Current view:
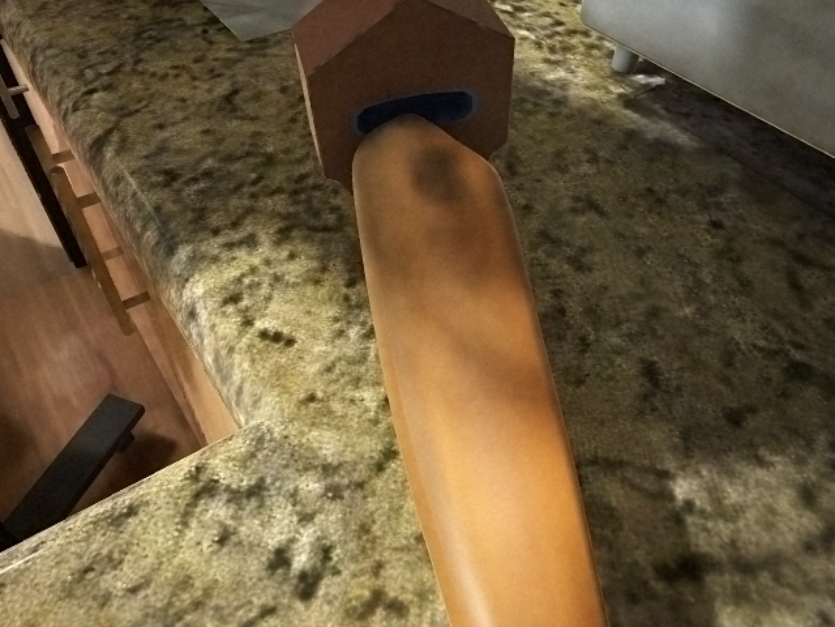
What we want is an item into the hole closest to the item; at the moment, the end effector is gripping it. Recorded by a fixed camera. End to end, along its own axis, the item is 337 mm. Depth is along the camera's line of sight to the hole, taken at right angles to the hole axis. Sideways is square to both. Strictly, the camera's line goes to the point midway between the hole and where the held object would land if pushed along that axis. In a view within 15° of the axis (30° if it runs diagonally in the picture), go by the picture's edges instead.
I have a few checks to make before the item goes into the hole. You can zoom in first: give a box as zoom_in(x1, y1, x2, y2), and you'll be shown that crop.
zoom_in(190, 0, 690, 500)
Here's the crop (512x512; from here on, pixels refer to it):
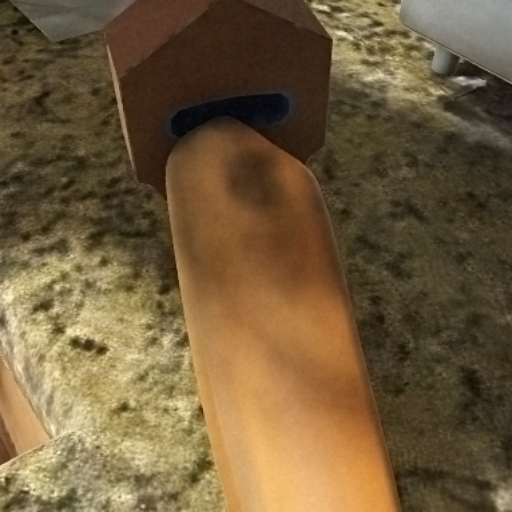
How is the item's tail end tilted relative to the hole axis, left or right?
left
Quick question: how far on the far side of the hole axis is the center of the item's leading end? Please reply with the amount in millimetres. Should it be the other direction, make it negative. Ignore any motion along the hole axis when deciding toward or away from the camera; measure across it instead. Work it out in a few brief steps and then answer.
Leading end at (220, 132), hole at (230, 115)
Gap along the axis ≈ 1.3 mm
Pushed straight in, it lands at (219, 129)
Its miss has a component of 7.5 px away from the camera
Scale that way ≈ 3.19 px/mm
Offset = 7.5 / 3.19 = 2.4 mm
Final answer: 2.4
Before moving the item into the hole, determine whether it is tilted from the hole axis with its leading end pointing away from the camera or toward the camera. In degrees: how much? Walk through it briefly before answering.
Leading end at (220, 132)
50 mm back along its center line: (248, 247)
If it were straight, that would be at (274, 257)
The difference has a component of 18.3 px toward the camera
At about 3.23 px/mm, that's 18.3 / 3.23 = 5.7 mm
Its tail end leans asin(5.7 / 50) = 7° that way, so its leading end points away from the camera
Final answer: away, 7 degrees
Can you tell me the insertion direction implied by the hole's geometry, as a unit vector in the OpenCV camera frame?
[-0.25, -0.73, 0.64]
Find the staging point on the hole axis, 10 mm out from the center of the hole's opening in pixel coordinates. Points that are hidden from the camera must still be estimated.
(240, 136)
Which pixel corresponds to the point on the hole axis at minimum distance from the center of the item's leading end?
(231, 118)
